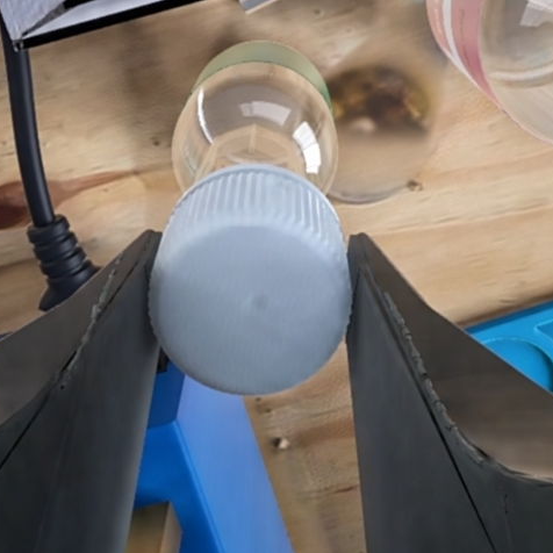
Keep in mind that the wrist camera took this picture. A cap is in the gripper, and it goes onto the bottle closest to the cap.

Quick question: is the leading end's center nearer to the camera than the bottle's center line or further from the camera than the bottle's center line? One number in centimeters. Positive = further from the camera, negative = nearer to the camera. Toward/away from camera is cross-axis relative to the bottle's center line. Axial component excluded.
-0.6
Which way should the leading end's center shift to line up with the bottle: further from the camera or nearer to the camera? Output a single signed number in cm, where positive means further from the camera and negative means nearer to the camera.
+0.6
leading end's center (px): [253, 248]
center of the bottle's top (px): [247, 204]
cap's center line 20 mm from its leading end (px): [250, 300]
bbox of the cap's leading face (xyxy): [163, 163, 343, 329]
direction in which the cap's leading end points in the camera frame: [0.00, -0.26, 0.96]
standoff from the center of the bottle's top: 3.9 cm
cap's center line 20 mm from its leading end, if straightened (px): [249, 299]
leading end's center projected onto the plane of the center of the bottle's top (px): [259, 180]
